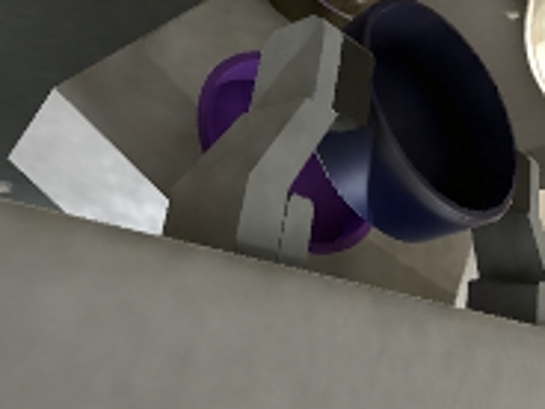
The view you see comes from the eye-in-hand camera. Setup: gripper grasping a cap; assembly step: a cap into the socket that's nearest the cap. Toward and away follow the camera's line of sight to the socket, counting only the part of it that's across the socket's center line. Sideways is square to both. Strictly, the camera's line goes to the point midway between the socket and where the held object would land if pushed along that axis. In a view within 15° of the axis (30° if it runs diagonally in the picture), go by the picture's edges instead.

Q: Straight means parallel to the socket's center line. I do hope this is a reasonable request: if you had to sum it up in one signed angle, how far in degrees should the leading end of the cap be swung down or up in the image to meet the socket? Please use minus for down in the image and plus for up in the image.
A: -4.9°

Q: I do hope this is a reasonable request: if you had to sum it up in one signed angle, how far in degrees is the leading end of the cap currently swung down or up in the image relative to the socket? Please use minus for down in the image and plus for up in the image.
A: +4.9°

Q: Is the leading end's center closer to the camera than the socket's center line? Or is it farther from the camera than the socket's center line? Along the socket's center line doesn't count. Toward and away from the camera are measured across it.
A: closer

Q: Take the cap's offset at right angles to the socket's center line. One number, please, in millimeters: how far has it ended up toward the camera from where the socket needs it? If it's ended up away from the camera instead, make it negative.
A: +7 mm
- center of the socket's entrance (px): (299, 146)
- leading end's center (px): (387, 135)
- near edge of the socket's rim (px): (232, 190)
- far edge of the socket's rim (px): (350, 112)
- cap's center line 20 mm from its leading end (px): (449, 102)
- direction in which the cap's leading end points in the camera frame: [-0.69, 0.38, 0.61]
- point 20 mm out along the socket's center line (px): (342, 113)
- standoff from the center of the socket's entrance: 33 mm
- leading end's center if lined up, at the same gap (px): (373, 89)
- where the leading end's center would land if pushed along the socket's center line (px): (309, 188)
